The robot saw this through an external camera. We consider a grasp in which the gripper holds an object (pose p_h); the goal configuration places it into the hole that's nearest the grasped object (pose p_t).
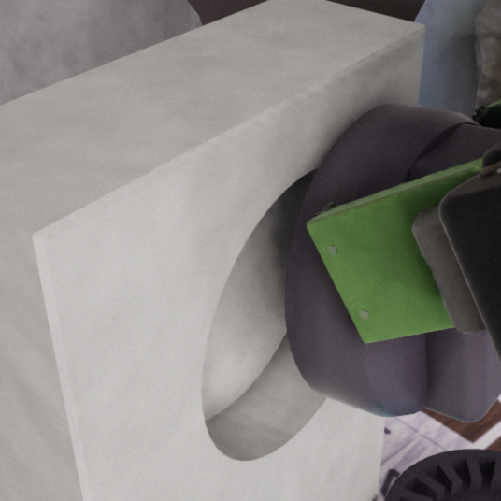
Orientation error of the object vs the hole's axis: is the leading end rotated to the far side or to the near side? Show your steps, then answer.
If it were straight, the object would be seen about 66° from end-on
It's seen about 61° from end-on
Its rear end leans 66 - 61 = 5° to the near side, so its leading end points to the far side
=> Far side
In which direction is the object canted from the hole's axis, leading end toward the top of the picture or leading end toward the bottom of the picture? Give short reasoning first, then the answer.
Leading end at (373, 256)
10 mm back along its center line: (415, 266)
If it were straight, that would be at (415, 271)
The difference has a component of 4.2 px toward the top of the picture
At about 4.95 px/mm, that's 4.2 / 4.95 = 0.8 mm
Its rear end leans asin(0.8 / 10) = 5° that way, so its leading end points toward the bottom of the picture
=> Down
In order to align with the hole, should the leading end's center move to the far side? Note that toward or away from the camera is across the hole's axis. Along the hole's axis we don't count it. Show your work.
Leading end at (373, 256), hole at (302, 316)
Gap along the axis ≈ 5.5 mm
Pushed straight in, it lands at (351, 247)
Its miss has a component of 21.0 px to the far side
Scale that way ≈ 2.13 px/mm
Offset = 21.0 / 2.13 = 9.9 mm
=> No
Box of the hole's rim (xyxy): [202, 163, 381, 461]
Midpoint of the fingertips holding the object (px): (413, 217)
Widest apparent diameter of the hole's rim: 316 px
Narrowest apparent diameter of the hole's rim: 144 px
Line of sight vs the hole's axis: 63 degrees
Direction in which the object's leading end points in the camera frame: [-0.83, -0.27, 0.48]
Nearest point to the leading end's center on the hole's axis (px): (324, 326)
